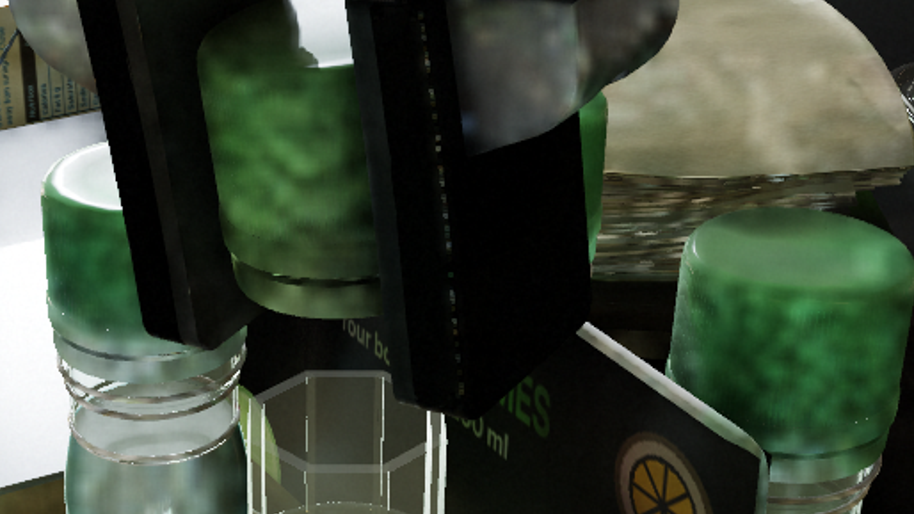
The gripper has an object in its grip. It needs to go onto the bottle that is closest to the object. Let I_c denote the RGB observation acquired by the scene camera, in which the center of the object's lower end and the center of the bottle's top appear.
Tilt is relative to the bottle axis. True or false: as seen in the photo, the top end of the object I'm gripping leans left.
True
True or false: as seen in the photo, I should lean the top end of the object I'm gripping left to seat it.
False
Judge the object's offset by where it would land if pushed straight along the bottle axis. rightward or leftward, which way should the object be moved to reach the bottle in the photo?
leftward
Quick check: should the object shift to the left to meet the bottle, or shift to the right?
It should shift to the left.
